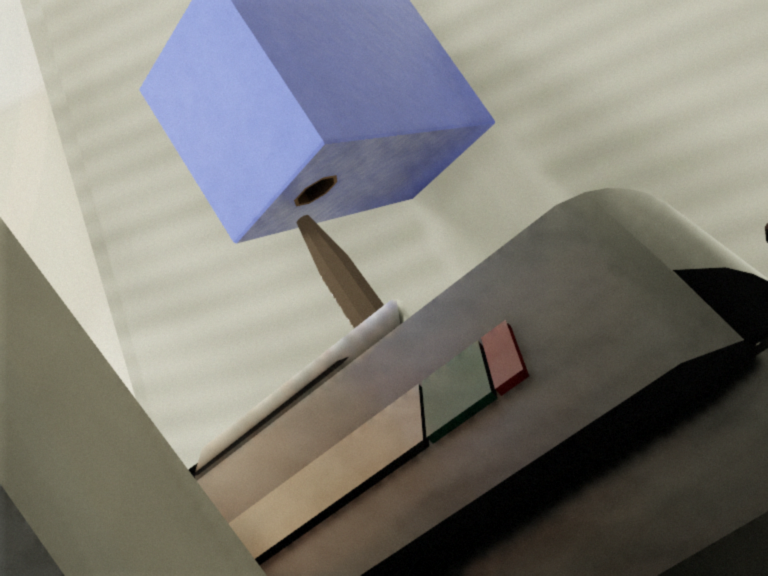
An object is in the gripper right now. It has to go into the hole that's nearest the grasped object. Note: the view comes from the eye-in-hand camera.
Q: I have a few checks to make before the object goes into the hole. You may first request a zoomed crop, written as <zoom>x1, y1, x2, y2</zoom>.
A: <zoom>190, 150, 440, 400</zoom>
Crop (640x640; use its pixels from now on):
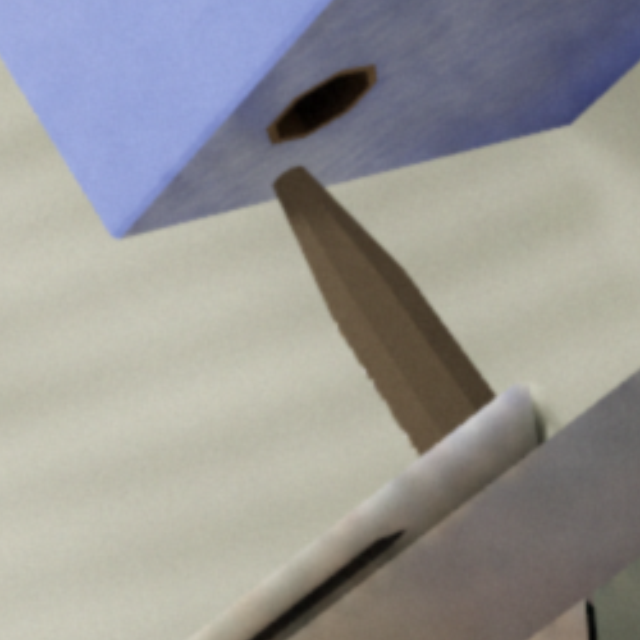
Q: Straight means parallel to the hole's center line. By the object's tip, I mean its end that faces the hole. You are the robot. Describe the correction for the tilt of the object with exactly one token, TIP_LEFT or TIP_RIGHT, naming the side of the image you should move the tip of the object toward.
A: TIP_RIGHT
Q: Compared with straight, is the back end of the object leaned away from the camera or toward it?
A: Toward the camera
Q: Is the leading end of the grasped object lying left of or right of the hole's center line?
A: left
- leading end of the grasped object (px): (286, 174)
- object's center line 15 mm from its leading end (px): (391, 330)
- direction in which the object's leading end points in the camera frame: [-0.55, -0.80, 0.24]
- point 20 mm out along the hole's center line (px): (462, 320)
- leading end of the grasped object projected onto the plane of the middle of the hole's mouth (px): (266, 143)
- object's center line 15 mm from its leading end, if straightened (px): (389, 336)
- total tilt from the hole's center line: 6 degrees
